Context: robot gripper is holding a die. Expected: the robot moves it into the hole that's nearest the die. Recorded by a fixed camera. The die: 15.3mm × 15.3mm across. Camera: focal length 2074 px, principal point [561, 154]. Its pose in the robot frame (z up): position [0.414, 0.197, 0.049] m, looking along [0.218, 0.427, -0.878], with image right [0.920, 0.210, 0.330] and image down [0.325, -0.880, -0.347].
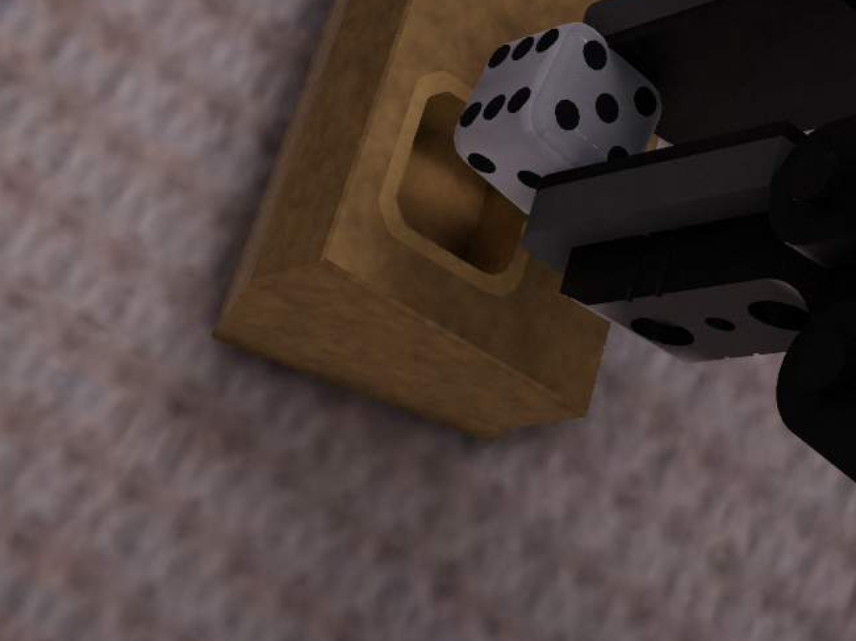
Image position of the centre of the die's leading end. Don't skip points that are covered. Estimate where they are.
[512, 135]
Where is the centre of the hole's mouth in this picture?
[469, 183]
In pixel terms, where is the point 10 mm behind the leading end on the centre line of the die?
[573, 117]
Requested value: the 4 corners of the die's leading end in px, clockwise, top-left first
[491, 41], [581, 122], [533, 229], [437, 148]
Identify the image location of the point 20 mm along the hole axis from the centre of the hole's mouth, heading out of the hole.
[587, 149]
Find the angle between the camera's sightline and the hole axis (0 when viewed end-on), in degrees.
40.9
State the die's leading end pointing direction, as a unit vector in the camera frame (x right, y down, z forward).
[-0.65, 0.17, 0.74]
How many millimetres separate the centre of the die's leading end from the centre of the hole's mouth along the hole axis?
14 mm
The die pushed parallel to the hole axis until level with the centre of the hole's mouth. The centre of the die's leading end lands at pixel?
[433, 159]
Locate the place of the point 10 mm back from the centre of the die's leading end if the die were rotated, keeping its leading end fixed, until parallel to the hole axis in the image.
[574, 115]
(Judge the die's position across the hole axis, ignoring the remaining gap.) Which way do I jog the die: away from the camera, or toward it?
away
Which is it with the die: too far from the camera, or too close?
Too close to the camera, 4 mm.
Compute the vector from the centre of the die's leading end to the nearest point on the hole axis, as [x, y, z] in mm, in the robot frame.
[5.1, -0.4, -2.1]
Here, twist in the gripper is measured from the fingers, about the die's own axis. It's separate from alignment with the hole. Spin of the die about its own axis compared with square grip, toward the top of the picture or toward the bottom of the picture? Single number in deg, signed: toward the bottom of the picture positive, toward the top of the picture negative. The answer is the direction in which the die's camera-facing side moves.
-9.7
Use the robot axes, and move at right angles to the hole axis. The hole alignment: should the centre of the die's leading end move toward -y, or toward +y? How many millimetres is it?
0 mm
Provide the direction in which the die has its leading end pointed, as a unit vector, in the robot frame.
[-0.38, 0.03, -0.92]
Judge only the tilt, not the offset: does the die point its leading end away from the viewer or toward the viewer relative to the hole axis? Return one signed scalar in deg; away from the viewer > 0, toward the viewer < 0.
1.4
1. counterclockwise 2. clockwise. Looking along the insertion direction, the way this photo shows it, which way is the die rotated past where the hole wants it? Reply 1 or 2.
2
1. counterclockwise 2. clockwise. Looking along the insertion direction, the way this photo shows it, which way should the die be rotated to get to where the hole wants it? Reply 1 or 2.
1
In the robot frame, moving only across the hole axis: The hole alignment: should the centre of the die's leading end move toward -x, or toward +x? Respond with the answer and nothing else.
+x
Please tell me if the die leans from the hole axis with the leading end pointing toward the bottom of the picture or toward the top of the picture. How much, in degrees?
1.0° up
